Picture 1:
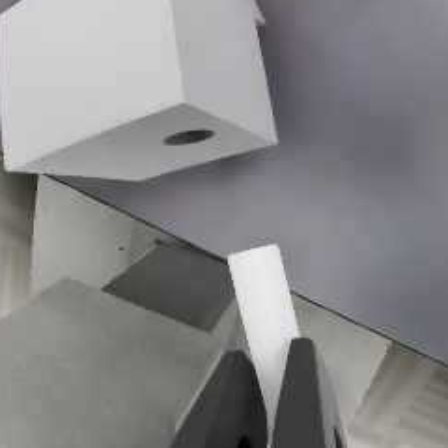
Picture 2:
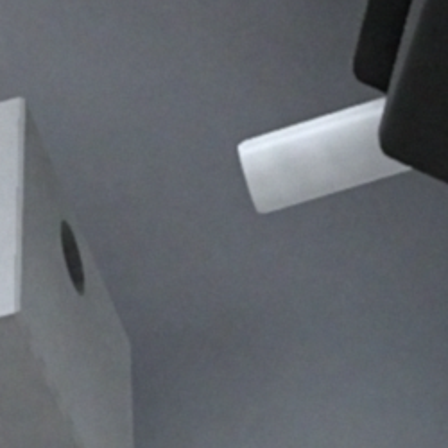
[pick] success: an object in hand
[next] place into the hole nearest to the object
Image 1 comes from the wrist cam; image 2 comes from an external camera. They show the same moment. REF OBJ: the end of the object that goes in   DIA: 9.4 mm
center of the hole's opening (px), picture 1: (189, 137)
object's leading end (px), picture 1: (252, 250)
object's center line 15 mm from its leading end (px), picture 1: (271, 329)
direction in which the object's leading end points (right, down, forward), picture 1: [-0.23, -0.97, -0.06]
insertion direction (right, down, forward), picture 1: [-0.18, -0.98, -0.08]
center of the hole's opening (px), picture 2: (72, 257)
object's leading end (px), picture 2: (248, 179)
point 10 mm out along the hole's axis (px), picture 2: (147, 238)
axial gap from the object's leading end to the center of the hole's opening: 23 mm
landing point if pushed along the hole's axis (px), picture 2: (75, 223)
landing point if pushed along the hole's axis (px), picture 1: (230, 127)
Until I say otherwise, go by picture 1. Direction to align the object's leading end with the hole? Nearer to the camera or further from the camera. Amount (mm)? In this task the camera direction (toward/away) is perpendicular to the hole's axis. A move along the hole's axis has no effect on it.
2 mm further
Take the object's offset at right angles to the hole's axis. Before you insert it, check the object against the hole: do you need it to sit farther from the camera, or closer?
Farther
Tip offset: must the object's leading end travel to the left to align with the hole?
yes
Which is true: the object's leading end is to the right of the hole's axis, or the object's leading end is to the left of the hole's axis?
right
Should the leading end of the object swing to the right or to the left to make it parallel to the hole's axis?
right
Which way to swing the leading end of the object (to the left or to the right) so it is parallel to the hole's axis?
right
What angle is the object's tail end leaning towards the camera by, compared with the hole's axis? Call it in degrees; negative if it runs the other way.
2
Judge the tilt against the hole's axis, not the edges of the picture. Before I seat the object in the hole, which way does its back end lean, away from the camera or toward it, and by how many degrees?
Toward the camera, by 2 degrees.
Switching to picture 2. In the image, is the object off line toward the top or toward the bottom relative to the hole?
Toward the top
